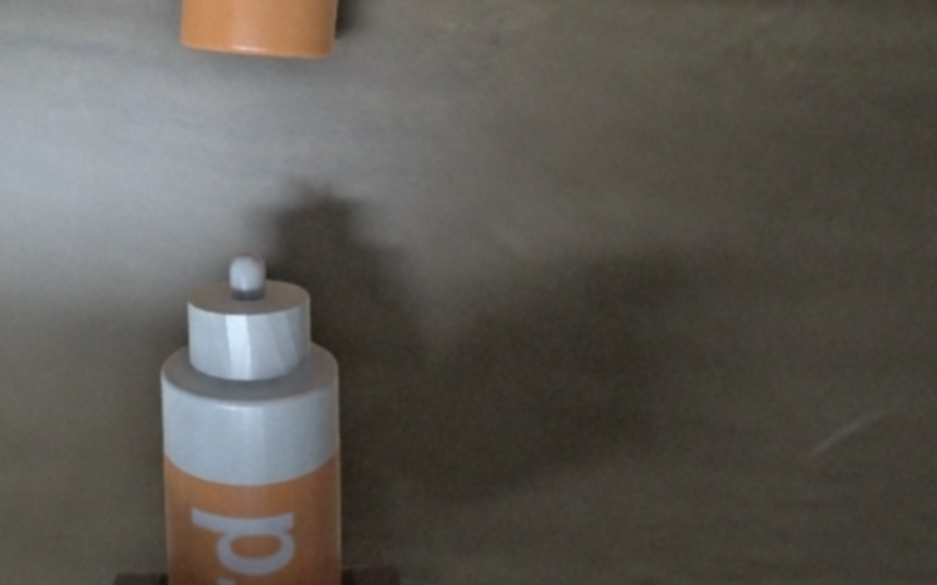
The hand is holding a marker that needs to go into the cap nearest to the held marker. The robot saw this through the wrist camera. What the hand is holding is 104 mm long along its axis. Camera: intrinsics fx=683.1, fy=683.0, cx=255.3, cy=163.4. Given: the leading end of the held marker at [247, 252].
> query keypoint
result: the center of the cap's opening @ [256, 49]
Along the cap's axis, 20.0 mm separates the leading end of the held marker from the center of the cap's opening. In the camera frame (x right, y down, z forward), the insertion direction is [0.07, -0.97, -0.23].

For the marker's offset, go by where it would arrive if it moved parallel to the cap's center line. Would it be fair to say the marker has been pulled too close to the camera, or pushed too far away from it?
pulled

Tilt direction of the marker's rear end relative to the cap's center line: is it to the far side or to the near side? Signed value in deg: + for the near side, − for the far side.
8

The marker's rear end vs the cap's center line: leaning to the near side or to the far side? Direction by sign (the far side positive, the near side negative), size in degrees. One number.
-8
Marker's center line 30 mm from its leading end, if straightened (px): [228, 502]

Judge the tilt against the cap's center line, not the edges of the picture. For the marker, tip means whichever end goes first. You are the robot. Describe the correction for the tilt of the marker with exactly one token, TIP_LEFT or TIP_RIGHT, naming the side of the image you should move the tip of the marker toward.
TIP_RIGHT

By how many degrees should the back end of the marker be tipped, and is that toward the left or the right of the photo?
6°, toward the left.
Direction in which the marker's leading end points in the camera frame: [-0.02, -0.99, -0.10]
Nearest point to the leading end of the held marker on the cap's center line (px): [243, 225]
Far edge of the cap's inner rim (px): [257, 45]
